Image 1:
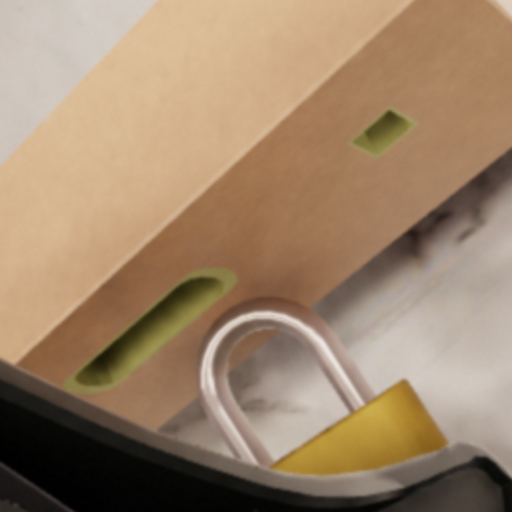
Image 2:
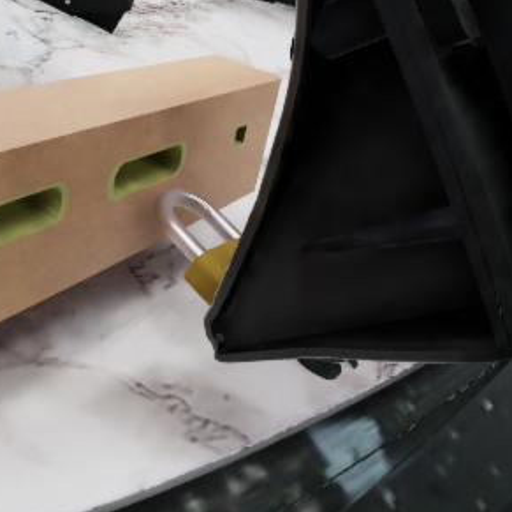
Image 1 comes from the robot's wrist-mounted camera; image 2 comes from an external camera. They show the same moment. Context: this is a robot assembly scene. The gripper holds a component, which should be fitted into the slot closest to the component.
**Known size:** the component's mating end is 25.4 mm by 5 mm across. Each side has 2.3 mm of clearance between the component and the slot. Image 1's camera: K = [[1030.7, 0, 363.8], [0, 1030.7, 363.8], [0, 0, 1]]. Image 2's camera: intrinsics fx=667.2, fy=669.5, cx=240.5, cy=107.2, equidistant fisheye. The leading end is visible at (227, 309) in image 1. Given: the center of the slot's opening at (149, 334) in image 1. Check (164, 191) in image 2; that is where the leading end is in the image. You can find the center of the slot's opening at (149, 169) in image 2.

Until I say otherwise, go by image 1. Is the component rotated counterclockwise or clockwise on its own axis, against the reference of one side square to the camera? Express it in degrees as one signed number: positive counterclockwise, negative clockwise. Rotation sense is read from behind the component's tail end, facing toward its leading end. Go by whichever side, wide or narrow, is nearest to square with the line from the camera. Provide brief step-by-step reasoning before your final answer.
Across its leading end, its midline runs from (199, 329) to (255, 289)
Square to the camera, that would run from (195, 330) to (258, 289)
So it's rolled about 22° counterclockwise
So: +22
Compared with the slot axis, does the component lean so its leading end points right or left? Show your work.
Leading end at (227, 309)
30 mm back along its center line: (332, 468)
If it were straight, that would be at (304, 475)
The difference has a component of 31.8 px right
At about 6.58 px/mm, that's 31.8 / 6.58 = 4.8 mm
Its tail end leans asin(4.8 / 30) = 9° that way, so its leading end points left
So: Left
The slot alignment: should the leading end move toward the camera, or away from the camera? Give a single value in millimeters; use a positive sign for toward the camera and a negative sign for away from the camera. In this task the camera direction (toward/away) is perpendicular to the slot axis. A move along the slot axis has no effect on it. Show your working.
Image 1: leading end at (227, 309), slot at (149, 334)
Image 2: leading end at (164, 191), slot at (149, 169)
Let g be the gap along the axis, d the offset away from image 1's camera, and s the offset to the right in image 1
s ≈ 12.5 mm
In image 1 it looks 1.1 mm out along the axis: 0.89 g + 0.45 d - 0.02 s = 1.1
In image 2 it looks 3.7 mm across the axis (down is positive): 0.99 d + 0.11 s = 3.7
Solving: g = 0.3 mm, d = 2.3 mm
So: +2.3
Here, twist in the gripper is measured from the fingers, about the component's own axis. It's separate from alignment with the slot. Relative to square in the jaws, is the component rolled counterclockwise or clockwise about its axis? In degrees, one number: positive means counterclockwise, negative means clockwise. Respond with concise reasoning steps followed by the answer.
Across its leading end, its midline runs from (199, 329) to (255, 289)
Square in the fingers, that would run from (201, 328) to (253, 289)
So it's rolled about 9° clockwise
So: -9
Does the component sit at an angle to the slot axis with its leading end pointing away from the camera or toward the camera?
Toward
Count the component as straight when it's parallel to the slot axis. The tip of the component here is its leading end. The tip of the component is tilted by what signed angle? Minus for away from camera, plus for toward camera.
+19°
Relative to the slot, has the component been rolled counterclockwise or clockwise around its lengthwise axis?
Clockwise
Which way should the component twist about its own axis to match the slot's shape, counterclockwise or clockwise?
Counterclockwise
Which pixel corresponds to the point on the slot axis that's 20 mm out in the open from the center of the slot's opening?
(197, 446)
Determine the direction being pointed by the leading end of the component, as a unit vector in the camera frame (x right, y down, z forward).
[-0.55, -0.83, 0.01]
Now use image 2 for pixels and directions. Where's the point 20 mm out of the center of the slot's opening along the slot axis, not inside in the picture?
(211, 198)
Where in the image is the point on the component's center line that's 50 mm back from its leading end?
(289, 318)
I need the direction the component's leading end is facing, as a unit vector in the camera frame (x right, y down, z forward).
[-0.69, -0.64, 0.34]
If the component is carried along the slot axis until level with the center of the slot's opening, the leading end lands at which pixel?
(163, 191)
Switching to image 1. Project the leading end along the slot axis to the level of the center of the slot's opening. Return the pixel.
(226, 308)
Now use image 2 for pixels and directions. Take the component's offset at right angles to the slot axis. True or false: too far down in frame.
True
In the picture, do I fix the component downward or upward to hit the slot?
Fix it upward in the picture.
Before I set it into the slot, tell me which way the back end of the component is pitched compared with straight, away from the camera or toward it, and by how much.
Away from the camera by 8°
